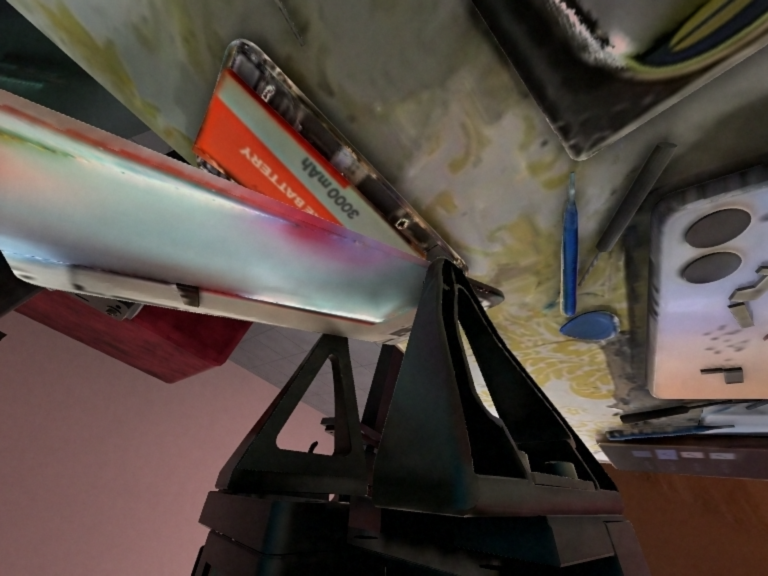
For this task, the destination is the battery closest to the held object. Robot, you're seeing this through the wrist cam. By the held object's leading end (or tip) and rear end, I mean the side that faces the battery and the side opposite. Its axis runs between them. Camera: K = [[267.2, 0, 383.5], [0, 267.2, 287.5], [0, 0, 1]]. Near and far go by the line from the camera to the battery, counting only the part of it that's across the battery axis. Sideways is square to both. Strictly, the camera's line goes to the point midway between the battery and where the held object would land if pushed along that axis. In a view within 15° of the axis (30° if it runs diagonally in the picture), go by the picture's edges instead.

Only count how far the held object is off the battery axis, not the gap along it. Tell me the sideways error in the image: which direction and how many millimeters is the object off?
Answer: Right, 20.4 mm
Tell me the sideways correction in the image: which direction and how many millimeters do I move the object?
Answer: Left, 20.4 mm
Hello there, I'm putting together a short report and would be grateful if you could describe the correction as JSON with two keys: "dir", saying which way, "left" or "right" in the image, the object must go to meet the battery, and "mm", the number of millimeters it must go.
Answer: {"dir": "left", "mm": 20.4}
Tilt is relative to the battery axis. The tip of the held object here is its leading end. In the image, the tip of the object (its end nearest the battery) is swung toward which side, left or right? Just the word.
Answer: left
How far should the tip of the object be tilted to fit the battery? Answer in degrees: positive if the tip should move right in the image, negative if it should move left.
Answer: +24°
